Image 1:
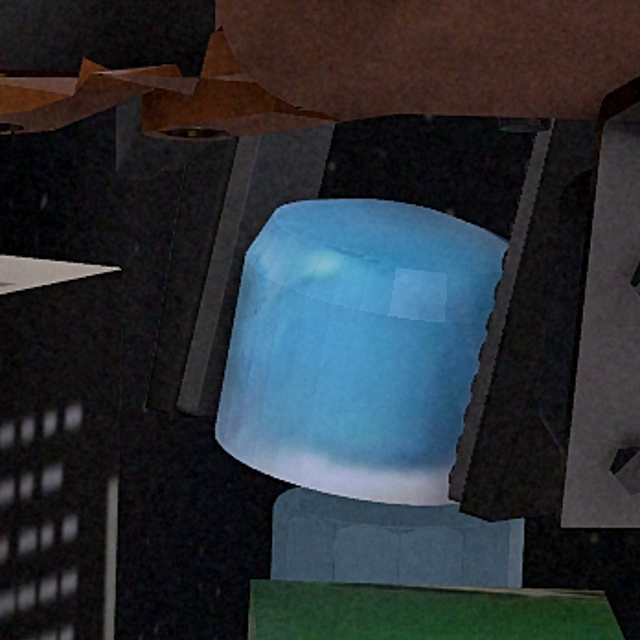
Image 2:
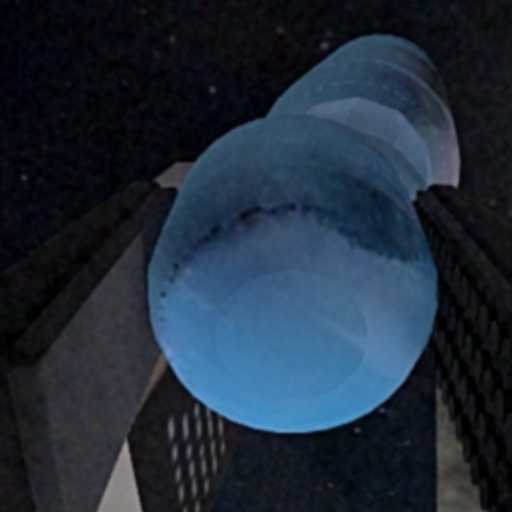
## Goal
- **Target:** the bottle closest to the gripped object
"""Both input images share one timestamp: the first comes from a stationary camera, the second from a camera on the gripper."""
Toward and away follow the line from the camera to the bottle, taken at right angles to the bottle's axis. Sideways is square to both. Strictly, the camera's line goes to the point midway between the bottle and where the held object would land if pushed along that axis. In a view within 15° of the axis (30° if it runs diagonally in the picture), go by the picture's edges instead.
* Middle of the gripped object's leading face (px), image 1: (359, 454)
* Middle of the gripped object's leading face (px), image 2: (293, 231)
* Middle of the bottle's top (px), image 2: (336, 222)
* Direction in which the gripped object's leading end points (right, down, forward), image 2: [-0.01, -0.49, 0.87]
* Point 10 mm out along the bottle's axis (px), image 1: (402, 428)
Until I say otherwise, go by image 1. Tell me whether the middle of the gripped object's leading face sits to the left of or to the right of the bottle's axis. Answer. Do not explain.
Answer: Left
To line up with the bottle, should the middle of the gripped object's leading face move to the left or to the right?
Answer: Right
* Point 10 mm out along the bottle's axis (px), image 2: (329, 243)
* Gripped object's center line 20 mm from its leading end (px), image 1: (384, 310)
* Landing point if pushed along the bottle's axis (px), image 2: (299, 219)
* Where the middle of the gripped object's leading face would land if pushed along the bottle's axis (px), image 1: (357, 497)
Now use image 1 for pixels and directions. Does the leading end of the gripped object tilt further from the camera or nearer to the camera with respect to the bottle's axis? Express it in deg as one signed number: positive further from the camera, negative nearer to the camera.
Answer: 6.7
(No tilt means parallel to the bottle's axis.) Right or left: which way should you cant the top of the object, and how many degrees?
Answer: Left, 7.6 degrees
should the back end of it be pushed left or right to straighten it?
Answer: left
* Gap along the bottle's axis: 5.8 mm
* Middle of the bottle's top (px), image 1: (399, 503)
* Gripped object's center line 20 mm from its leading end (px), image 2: (292, 289)
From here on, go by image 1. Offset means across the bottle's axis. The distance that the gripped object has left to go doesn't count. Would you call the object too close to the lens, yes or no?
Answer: No
